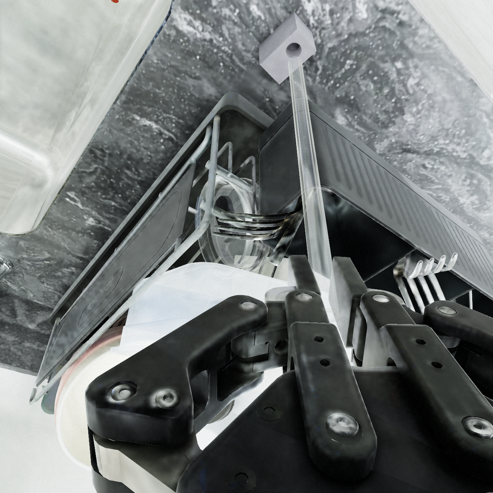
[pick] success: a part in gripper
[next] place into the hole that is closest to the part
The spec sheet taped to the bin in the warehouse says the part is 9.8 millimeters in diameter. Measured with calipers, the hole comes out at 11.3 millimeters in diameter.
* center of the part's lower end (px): [294, 63]
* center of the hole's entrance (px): [293, 50]
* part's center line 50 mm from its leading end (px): [299, 99]
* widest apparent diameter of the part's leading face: 14 px
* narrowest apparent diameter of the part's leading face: 13 px
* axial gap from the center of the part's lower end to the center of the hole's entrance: 0.0104 m
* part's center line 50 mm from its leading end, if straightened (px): [300, 99]
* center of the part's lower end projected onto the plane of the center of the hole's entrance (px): [293, 56]
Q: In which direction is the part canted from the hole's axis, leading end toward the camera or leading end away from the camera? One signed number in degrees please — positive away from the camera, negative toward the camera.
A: -1
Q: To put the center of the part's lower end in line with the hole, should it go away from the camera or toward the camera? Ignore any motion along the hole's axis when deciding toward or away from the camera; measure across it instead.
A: toward
